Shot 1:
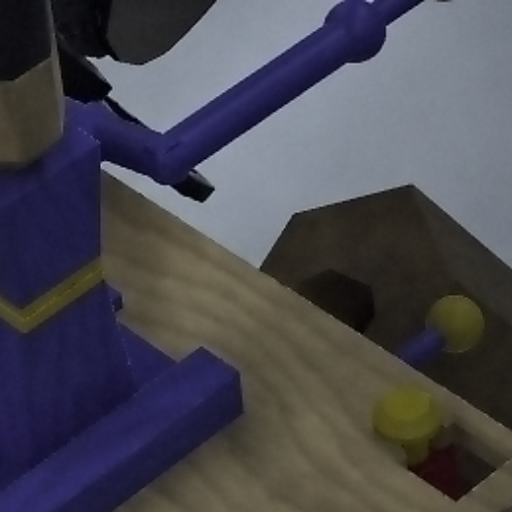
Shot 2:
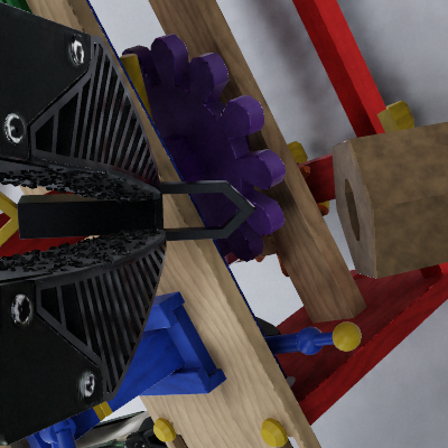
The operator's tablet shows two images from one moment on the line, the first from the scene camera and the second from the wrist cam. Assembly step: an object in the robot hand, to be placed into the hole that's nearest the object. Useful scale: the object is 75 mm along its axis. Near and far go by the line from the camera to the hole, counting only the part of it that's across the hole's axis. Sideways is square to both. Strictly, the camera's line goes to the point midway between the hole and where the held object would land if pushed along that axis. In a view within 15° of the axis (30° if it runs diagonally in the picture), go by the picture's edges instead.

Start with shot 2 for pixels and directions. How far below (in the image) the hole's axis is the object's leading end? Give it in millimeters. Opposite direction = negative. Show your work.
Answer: Leading end at (255, 208), hole at (352, 209)
Gap along the axis ≈ 26.4 mm
Pushed straight in, it lands at (350, 189)
Its miss has a component of 20.4 px toward the top of the picture
Scale that way ≈ 3.6 px/mm
Offset = 20.4 / 3.6 = 5.7 mm
So: -5.7
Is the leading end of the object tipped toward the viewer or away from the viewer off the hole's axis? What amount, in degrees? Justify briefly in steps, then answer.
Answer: If it were straight, the object would be seen about 84° from end-on
It's seen about 83° from end-on
Its tail end leans 84 - 83 = 1° toward the viewer, so its leading end points away from the viewer
So: Away, 1°
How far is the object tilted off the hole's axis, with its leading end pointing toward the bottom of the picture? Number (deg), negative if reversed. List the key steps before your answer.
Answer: Leading end at (255, 208)
50 mm back along its center line: (48, 215)
If it were straight, that would be at (53, 248)
The difference has a component of 32.1 px toward the top of the picture
At about 4.06 px/mm, that's 32.1 / 4.06 = 7.9 mm
Its tail end leans asin(7.9 / 50) = 9° that way, so its leading end points toward the bottom of the picture
So: +9
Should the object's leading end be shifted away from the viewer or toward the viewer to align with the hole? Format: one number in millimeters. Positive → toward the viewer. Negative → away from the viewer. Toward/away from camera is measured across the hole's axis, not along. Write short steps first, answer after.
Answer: Shot 2: leading end at (255, 208), hole at (352, 209)
Shot 1: leading end at (208, 195), hole at (331, 307)
Let g be the gap along the axis, d the offset away from shot 2's camera, and s the offset downward in shot 2
s ≈ -5.7 mm
In shot 2 it looks 25.2 mm out along the axis: 0.98 g + 0.22 d = 25.2
In shot 1 it looks -1.5 mm across the axis (down is positive): 0.98 d - 0.19 s = -1.5
Solving: g = 26.3 mm, d = -2.6 mm
So: -2.6
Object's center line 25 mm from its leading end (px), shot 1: (87, 99)
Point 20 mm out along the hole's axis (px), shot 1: (250, 241)
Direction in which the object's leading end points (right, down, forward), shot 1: [0.69, 0.51, 0.51]
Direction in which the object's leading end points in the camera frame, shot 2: [0.94, -0.03, 0.33]
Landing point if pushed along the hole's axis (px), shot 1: (317, 282)
